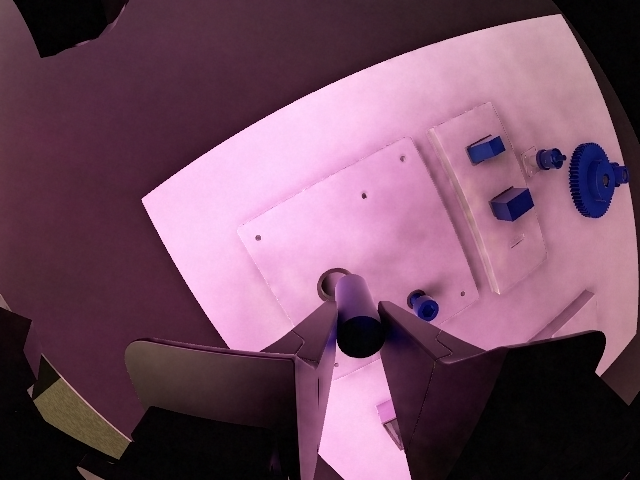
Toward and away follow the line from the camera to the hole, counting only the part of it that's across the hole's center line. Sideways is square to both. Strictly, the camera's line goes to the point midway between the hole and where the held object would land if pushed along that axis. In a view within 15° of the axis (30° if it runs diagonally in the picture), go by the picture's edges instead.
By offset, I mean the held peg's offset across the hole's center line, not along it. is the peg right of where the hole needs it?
yes
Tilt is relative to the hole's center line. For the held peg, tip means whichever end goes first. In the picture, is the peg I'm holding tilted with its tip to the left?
No
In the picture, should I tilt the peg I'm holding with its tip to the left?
Yes
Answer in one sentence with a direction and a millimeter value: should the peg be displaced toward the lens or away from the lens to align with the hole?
It should be displaced 3.2 mm away from the lens.
